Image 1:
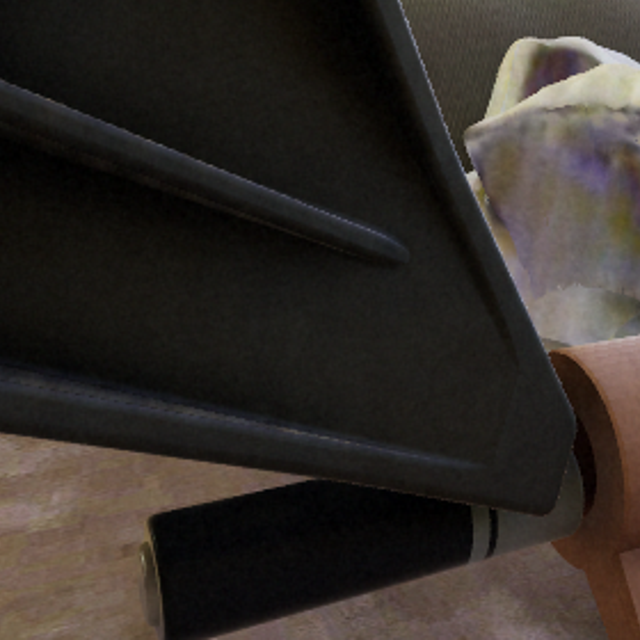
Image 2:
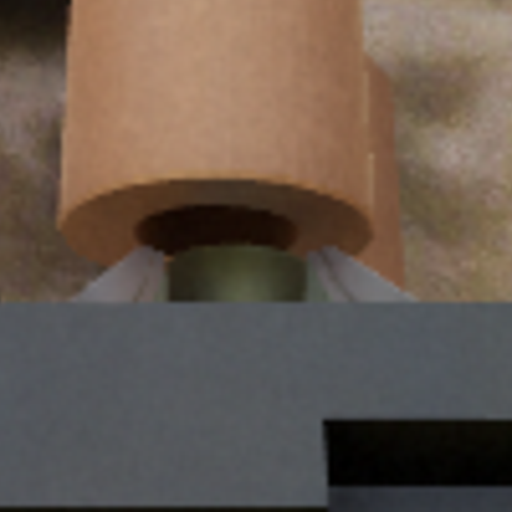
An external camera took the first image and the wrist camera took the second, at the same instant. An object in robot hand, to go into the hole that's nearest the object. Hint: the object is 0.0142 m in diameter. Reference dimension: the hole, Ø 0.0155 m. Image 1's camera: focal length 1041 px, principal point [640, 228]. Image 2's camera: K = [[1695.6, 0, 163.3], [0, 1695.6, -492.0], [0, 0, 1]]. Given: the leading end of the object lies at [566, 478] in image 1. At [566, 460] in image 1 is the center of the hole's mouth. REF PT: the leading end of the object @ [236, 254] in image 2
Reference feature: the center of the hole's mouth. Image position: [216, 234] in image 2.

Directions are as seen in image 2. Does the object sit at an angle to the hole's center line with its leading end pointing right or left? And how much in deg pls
0°
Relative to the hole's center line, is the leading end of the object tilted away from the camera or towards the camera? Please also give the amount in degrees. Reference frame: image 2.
towards, 1°
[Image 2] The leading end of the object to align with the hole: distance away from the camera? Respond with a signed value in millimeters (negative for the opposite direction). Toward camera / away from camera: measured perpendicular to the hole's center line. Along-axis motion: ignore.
-1.9
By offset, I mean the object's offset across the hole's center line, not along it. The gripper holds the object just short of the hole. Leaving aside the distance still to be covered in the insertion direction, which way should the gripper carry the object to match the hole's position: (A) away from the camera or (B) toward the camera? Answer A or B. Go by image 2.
B
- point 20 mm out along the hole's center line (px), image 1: [423, 493]
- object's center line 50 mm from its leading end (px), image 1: [148, 585]
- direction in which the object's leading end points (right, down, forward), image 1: [0.84, -0.09, 0.54]
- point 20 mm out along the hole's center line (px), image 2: [217, 476]
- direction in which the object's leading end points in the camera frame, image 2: [0.02, -0.76, 0.65]
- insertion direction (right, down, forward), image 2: [0.02, -0.75, 0.66]
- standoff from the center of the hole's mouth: 1.2 mm
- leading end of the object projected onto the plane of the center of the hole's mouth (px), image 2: [236, 241]
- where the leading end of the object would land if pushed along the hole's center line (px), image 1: [574, 476]
